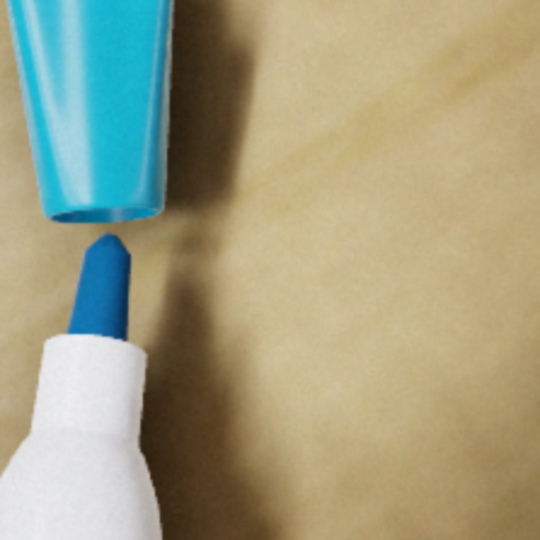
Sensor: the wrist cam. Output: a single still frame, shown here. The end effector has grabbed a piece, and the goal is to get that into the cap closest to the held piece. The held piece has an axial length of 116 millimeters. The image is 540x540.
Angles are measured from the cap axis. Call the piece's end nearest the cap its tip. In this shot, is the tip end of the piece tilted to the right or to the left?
It's tilted to the right.
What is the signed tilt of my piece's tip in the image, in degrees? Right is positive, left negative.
10.3°
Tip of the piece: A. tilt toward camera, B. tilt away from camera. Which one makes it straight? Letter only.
A
